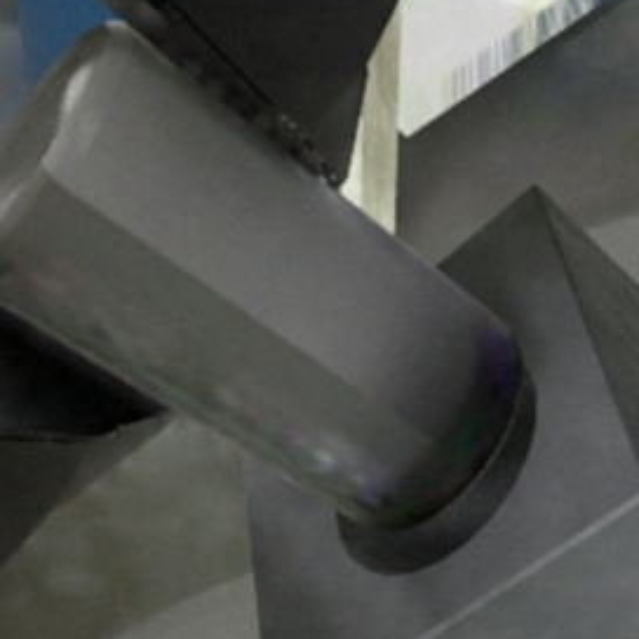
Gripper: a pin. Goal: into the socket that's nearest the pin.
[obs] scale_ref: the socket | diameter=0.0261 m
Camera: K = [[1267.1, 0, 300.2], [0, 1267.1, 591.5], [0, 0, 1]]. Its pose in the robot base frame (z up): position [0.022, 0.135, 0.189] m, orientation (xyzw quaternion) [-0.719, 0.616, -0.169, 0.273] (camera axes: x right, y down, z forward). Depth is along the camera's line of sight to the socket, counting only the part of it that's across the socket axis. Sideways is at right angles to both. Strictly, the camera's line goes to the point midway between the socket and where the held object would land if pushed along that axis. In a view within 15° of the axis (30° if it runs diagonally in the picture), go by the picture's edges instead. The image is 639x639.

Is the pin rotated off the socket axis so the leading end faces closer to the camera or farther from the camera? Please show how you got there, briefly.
Leading end at (435, 428)
30 mm back along its center line: (196, 262)
If it were straight, that would be at (208, 260)
The difference has a component of 9.2 px farther from the camera
At about 4.9 px/mm, that's 9.2 / 4.9 = 1.9 mm
Its rear end leans asin(1.9 / 30) = 4° that way, so its leading end points closer to the camera
So: Closer
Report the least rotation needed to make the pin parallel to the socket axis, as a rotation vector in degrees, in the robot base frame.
[3, -1, 2]
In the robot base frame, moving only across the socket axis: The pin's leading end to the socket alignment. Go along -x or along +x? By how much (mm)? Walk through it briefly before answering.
Move down in the image ≈ 2.6 mm, along [-0.65, 0.53, -0.55]
Move farther from the camera ≈ 1.2 mm, along [0.74, 0.58, -0.32]
x: 2.6 × -0.65 + 1.2 × 0.74 = -0.8 mm
So: -x, 0.8 mm
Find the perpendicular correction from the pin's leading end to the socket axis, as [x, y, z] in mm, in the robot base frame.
[-0.8, 2.0, -1.8]
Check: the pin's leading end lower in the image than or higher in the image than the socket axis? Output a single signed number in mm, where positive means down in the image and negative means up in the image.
-2.6
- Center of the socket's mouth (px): (430, 457)
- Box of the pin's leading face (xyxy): [351, 322, 529, 538]
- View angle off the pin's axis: 57°
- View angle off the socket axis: 53°
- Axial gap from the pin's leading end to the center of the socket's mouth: 2.5 mm
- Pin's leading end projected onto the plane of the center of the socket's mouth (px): (451, 440)
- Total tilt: 4°
